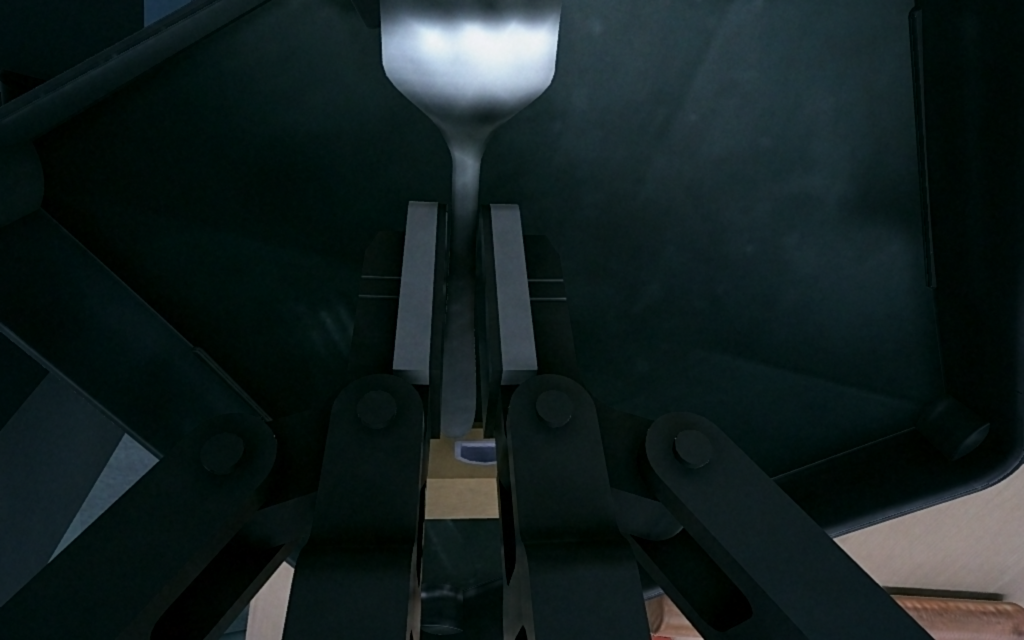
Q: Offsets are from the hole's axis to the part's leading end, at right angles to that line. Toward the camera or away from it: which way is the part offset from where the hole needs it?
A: Away
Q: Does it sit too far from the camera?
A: Yes.
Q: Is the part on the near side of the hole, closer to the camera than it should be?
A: No
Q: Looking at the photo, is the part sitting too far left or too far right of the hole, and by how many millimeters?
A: Too far left, 10 mm
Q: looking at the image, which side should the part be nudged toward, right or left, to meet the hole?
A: right
